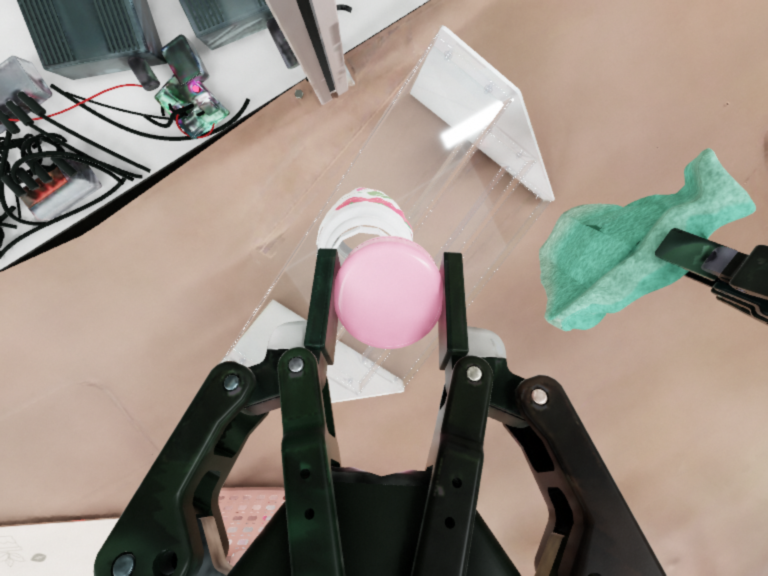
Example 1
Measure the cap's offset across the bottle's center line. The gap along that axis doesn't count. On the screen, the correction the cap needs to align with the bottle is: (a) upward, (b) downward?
(a) upward
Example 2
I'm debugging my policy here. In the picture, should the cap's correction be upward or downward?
Upward
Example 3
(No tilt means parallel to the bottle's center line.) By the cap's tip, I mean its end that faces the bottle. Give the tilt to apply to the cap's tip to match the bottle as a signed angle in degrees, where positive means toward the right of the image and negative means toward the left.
-4.5°
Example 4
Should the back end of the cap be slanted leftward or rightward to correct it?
It should be slanted rightward.
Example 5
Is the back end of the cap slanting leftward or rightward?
It slants leftward.
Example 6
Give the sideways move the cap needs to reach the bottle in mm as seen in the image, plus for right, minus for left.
-9 mm
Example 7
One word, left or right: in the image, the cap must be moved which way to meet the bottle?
left
